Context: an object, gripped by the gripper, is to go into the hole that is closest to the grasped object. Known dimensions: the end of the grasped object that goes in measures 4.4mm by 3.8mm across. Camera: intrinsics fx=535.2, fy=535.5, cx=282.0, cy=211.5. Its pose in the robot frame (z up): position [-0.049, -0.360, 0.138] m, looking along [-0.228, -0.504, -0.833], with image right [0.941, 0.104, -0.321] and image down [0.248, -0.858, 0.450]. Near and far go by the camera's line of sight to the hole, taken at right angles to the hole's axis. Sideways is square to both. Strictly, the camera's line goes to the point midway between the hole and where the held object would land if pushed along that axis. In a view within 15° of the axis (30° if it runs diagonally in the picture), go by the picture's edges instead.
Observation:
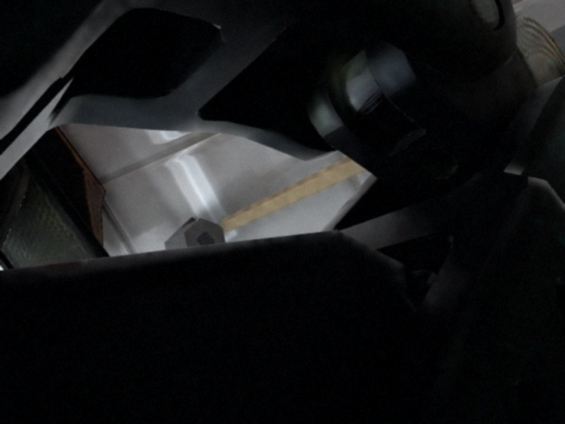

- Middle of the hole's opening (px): [205, 240]
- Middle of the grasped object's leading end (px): [226, 225]
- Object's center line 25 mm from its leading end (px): [263, 207]
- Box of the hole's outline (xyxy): [195, 230, 215, 251]
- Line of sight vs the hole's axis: 21°
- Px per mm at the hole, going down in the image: 2.8
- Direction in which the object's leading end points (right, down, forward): [-0.57, 0.25, 0.78]
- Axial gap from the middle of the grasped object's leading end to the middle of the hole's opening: 1.8 mm
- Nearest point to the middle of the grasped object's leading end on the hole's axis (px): [207, 240]
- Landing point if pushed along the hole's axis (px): [224, 225]

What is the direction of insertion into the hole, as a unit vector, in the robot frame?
[-0.58, -0.65, -0.50]

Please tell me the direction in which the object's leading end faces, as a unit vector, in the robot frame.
[-0.65, -0.67, -0.36]

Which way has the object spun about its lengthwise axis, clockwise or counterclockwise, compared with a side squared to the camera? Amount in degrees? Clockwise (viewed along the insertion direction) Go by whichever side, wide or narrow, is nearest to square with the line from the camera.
25° counterclockwise

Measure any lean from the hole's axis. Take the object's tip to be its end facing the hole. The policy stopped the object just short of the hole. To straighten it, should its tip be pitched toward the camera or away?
Its tip should be pitched away from the camera.

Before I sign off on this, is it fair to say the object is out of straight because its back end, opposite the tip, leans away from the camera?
Yes

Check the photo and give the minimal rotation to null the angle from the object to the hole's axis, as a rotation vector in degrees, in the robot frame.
[6, -7, 2]

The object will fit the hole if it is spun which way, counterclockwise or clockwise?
clockwise

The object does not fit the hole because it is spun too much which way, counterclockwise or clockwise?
counterclockwise

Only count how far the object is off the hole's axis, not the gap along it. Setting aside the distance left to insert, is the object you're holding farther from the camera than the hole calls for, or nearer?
Farther

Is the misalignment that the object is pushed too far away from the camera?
Yes

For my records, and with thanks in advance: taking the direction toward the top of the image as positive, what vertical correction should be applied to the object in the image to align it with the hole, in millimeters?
-2.2 mm
